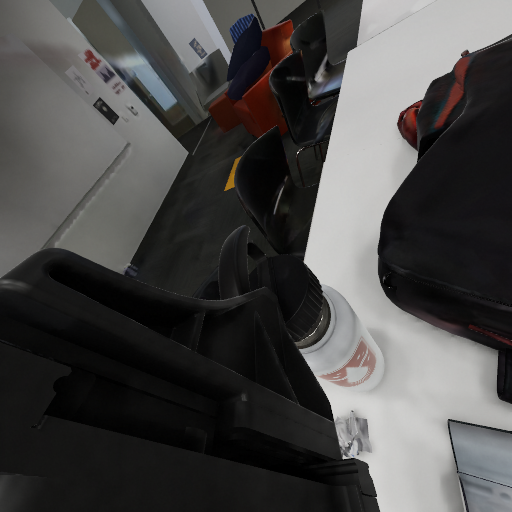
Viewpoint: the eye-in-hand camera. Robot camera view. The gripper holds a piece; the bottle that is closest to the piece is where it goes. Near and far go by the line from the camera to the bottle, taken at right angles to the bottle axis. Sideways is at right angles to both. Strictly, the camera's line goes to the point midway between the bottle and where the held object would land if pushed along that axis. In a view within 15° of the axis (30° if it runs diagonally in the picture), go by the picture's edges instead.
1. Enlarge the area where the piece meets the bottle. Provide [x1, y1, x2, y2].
[210, 220, 410, 420]
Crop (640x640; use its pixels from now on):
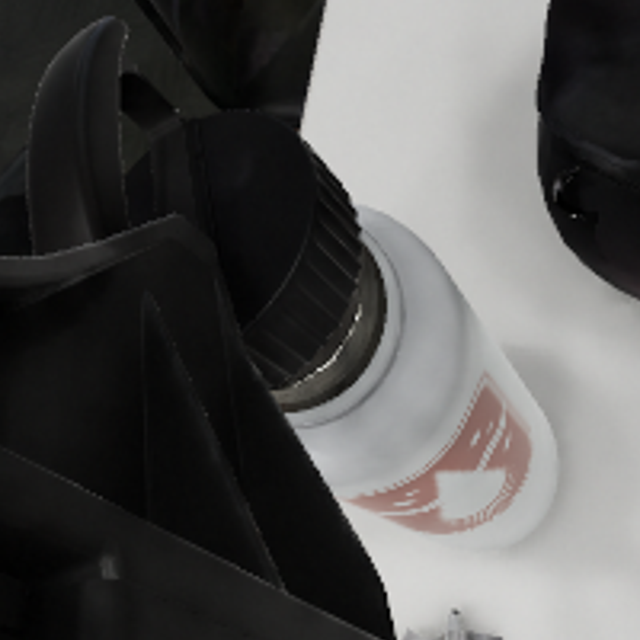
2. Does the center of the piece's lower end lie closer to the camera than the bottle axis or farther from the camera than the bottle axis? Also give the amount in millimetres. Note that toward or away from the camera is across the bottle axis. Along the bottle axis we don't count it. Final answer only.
closer, 6.7 mm
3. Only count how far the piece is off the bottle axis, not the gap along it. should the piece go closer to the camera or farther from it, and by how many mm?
farther from the camera, 6.7 mm
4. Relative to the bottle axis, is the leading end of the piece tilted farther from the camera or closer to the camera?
closer
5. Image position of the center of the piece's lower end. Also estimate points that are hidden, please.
(239, 268)
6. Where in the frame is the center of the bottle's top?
(265, 290)
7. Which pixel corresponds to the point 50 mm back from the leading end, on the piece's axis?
(113, 168)
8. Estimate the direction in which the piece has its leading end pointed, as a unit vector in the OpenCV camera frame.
[0.62, 0.56, 0.54]
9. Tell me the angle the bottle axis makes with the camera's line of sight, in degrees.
31.7°
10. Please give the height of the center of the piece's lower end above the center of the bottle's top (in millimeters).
27.0 mm
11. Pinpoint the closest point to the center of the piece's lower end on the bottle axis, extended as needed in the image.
(223, 255)
